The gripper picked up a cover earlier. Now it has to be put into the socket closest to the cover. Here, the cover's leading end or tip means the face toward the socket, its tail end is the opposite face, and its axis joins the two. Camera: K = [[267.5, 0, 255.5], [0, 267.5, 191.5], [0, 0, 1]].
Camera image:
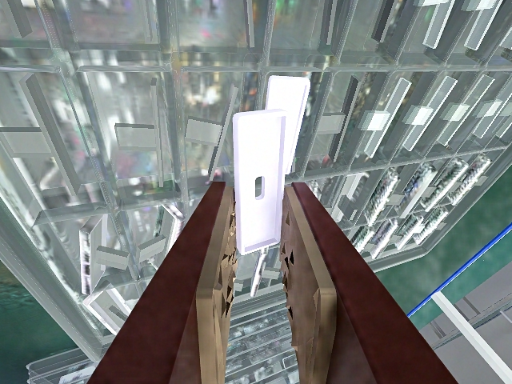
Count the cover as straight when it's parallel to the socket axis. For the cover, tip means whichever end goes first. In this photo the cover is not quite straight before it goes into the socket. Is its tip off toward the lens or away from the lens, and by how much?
Away from the lens, 10°

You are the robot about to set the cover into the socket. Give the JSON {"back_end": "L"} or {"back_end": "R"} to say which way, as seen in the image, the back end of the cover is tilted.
{"back_end": "R"}

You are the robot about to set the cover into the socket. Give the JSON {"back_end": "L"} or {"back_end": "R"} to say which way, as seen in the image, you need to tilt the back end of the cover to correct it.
{"back_end": "L"}

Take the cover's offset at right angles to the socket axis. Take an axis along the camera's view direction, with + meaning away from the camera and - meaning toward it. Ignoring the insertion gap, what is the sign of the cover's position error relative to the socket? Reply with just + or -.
-

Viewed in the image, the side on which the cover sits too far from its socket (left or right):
Right

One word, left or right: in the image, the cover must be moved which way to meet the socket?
left
